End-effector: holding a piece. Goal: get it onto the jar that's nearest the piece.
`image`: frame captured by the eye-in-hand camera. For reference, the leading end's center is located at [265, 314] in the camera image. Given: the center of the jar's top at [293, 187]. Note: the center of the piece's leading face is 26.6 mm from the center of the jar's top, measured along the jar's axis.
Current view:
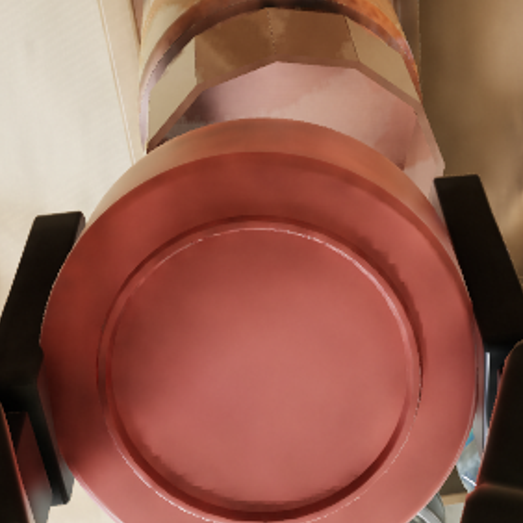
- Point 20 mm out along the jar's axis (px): [307, 266]
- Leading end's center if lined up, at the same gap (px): [312, 297]
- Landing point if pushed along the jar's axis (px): [252, 202]
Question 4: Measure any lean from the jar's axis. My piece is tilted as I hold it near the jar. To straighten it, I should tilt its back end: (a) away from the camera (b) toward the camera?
a
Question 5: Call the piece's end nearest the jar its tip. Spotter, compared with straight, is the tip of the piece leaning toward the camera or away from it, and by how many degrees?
Away from the camera, 22°
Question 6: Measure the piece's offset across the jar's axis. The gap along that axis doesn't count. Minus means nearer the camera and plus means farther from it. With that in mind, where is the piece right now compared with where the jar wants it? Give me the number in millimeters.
+1.8 mm
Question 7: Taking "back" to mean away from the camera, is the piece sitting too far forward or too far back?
too far back
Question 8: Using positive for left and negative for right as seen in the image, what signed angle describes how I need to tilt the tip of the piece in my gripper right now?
4°
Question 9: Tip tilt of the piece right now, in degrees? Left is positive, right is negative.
-4°
